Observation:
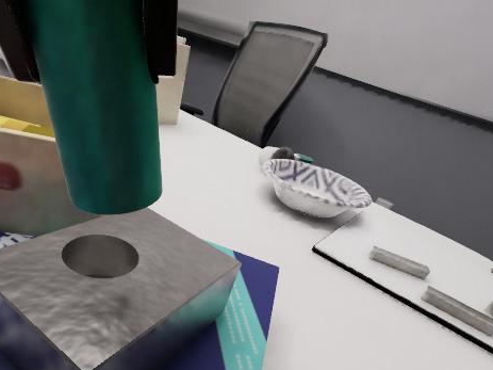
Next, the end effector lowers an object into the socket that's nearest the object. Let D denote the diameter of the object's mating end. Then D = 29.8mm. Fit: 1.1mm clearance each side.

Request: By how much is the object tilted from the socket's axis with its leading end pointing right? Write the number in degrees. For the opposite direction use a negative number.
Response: 13

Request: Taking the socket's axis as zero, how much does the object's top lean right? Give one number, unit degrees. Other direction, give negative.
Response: -13

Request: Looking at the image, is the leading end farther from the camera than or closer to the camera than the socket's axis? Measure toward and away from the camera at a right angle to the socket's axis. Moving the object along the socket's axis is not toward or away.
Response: Closer

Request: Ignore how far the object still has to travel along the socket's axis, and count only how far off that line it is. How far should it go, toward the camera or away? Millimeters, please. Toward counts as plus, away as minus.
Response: -17.0 mm

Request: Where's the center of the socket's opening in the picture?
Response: [101, 254]

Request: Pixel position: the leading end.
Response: [117, 194]

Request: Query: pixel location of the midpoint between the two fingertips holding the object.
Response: [100, 63]

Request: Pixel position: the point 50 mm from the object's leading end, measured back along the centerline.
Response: [88, 3]

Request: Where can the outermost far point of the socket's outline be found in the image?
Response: [103, 234]

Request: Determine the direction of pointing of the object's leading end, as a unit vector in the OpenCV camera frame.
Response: [0.00, 0.81, 0.59]

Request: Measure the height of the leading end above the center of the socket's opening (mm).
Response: 37.3 mm

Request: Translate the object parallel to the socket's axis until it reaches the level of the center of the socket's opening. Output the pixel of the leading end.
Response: [108, 280]

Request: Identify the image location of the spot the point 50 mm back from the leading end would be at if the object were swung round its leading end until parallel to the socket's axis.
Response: [136, 10]
